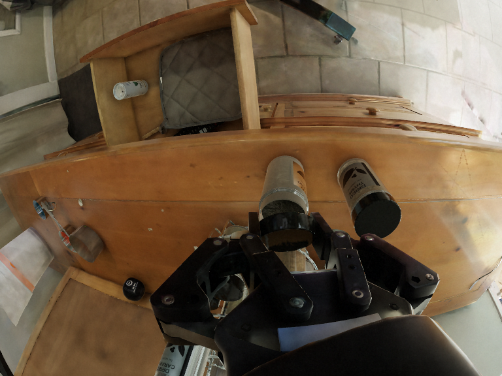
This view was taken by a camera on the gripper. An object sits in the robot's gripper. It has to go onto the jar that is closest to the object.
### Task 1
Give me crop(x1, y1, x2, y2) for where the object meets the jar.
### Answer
crop(210, 170, 320, 280)
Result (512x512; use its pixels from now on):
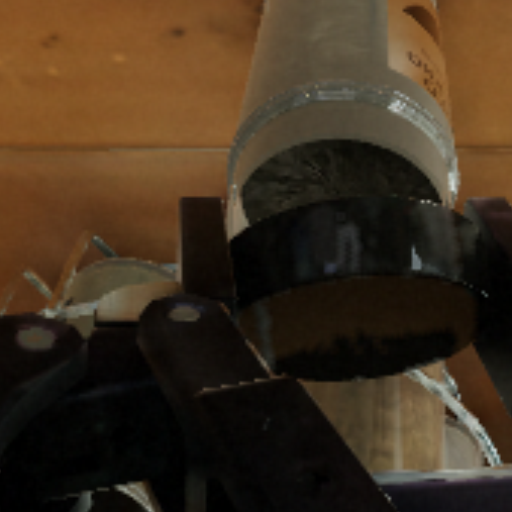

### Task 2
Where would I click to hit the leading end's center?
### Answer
[350, 264]

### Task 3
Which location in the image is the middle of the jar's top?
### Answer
[339, 229]

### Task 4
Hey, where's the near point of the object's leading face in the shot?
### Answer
[363, 194]

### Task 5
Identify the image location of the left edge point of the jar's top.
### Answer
[225, 223]

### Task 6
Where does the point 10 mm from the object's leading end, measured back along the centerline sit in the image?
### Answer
[355, 320]

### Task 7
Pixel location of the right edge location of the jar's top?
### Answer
[453, 233]

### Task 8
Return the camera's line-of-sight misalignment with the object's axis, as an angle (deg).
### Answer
63 degrees

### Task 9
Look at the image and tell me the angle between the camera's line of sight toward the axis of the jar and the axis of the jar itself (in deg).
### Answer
38 degrees

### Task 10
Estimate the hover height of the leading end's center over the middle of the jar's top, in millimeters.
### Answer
12.4 mm

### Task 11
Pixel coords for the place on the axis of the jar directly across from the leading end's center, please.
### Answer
[336, 275]

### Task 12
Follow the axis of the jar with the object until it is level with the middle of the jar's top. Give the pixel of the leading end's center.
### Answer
[352, 218]

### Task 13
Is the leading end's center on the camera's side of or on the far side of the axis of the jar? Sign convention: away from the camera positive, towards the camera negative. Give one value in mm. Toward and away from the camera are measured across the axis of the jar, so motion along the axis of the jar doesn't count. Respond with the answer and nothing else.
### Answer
-2.6

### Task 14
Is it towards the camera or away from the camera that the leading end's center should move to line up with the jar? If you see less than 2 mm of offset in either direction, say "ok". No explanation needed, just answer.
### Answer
Away

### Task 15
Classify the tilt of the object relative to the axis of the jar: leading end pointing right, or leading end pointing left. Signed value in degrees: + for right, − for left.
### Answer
-8

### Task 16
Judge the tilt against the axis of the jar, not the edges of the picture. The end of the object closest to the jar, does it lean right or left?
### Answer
It leans left.

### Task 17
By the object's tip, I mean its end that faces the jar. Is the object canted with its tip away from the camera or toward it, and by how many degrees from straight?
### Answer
Tip toward the camera, 23°

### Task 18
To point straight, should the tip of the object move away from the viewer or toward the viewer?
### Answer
away

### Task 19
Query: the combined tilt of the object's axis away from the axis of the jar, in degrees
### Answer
24 degrees
